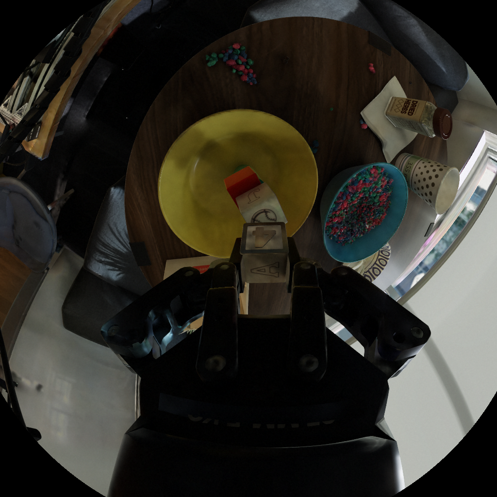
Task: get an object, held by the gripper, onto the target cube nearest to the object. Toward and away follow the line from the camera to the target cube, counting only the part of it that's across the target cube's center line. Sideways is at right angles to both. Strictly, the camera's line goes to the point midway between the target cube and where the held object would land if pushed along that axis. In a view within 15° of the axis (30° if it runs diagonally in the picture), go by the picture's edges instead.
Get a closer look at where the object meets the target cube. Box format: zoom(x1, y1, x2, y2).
zoom(190, 160, 320, 290)
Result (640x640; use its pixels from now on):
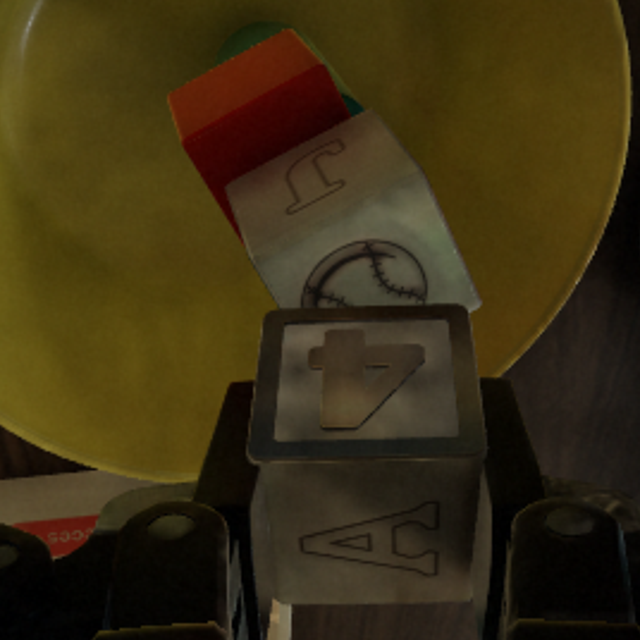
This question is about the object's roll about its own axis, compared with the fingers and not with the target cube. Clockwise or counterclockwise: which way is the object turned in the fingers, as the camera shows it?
counterclockwise
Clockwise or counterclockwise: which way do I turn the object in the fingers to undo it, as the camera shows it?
clockwise
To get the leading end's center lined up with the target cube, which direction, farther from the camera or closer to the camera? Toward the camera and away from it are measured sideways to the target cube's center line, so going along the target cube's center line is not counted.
Closer
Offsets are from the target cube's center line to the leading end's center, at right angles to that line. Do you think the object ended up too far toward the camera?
No
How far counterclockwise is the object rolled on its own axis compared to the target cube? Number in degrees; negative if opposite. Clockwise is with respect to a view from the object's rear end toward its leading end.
-21
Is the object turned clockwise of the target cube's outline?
Yes.
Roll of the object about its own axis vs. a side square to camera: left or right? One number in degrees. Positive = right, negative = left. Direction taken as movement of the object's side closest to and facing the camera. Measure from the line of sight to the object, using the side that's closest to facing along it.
-2
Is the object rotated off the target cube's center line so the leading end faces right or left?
Right
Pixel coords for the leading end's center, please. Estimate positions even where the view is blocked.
[370, 384]
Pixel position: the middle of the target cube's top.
[373, 284]
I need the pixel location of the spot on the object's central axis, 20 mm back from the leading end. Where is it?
[370, 479]
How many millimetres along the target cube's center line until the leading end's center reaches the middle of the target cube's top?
15 mm
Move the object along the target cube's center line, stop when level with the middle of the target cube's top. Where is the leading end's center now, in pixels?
[346, 331]
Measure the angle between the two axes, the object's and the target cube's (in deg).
15
